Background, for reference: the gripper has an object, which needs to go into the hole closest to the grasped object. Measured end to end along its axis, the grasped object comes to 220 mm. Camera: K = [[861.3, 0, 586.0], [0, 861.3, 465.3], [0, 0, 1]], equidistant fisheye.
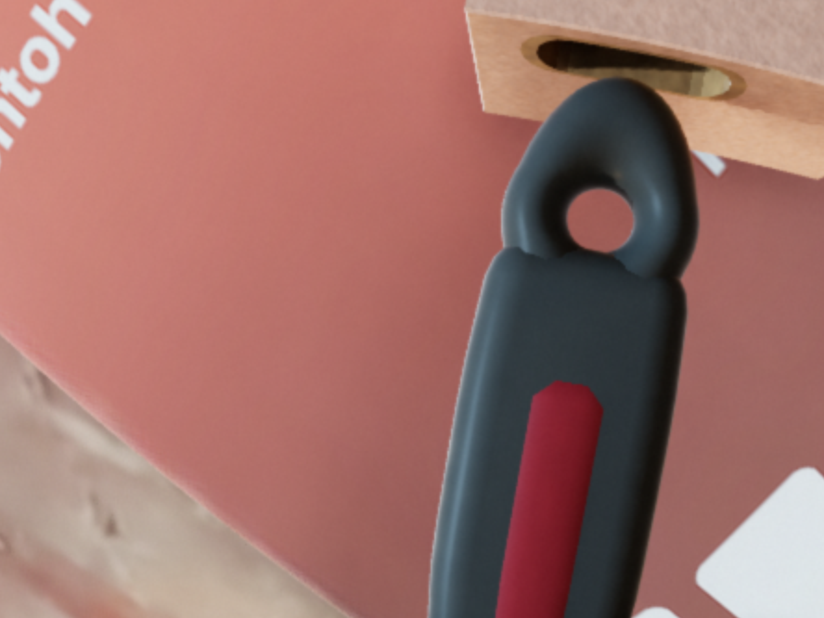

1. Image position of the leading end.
(627, 79)
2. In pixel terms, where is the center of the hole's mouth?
(633, 68)
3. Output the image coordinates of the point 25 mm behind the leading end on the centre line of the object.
(595, 250)
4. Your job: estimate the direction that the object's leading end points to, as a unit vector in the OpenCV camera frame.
[0.18, -0.98, -0.11]
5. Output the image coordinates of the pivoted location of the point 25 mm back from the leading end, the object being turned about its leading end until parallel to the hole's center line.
(596, 251)
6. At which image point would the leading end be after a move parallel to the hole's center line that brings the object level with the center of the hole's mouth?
(630, 64)
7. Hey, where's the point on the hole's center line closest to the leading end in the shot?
(630, 84)
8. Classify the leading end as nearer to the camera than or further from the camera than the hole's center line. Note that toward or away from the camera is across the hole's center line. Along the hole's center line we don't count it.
nearer
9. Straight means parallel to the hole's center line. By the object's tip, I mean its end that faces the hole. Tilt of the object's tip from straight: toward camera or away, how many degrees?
Away, 2°
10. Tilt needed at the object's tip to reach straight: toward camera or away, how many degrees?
Toward, 2°
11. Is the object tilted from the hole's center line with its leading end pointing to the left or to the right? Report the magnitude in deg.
0°
